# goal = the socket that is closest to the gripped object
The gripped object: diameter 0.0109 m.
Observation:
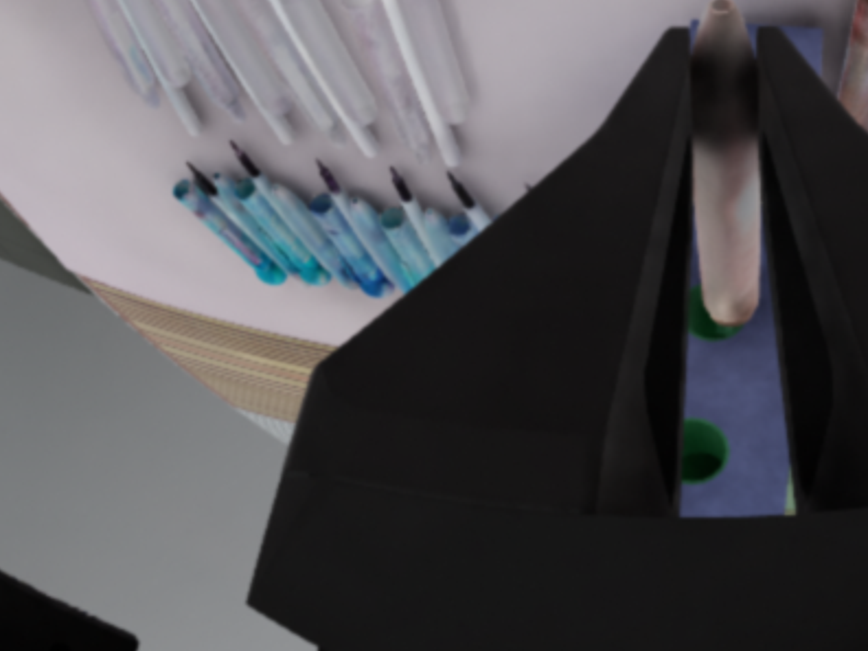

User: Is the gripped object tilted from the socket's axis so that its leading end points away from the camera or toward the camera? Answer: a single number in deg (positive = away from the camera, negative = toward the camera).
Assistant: -4
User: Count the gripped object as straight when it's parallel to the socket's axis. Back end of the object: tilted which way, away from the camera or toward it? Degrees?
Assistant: Away from the camera, 4°
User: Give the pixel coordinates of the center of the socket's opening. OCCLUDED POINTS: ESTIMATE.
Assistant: (713,310)
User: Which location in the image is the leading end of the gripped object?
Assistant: (731,307)
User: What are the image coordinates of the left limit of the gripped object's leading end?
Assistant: (708,309)
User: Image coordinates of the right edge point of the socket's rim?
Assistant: (744,308)
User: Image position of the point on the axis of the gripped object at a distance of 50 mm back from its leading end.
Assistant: (726,170)
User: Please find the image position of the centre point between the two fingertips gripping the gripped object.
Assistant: (723,59)
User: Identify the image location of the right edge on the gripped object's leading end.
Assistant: (754,306)
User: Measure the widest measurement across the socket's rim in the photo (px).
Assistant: 62 px
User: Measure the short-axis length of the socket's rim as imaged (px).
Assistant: 54 px
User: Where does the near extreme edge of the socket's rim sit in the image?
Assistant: (715,338)
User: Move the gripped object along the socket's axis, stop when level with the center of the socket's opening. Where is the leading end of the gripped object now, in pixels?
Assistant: (731,309)
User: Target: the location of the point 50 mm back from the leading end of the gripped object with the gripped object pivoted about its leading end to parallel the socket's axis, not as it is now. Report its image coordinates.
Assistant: (725,189)
